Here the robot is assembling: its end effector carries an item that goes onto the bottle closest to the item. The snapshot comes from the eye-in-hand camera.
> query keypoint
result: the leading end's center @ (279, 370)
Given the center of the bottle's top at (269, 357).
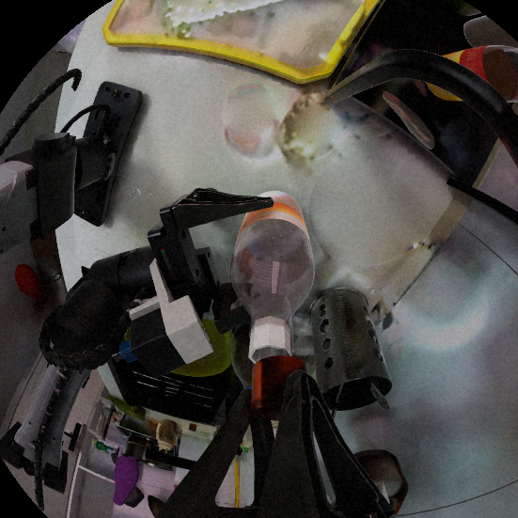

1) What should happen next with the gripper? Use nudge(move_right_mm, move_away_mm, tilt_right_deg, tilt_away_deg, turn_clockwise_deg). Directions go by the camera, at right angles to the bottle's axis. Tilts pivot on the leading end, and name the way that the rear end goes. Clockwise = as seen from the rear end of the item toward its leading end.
nudge(-5.2, 1.0, -2, -2, 0)

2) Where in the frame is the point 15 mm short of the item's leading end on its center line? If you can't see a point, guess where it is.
(281, 396)

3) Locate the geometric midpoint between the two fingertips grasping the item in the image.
(276, 384)

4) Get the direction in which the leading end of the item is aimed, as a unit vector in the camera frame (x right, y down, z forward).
[-0.06, -0.64, 0.77]

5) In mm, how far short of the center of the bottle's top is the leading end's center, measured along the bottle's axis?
8.4 mm

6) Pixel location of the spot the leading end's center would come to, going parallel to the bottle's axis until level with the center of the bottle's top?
(279, 356)

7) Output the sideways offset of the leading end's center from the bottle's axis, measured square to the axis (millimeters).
5.3
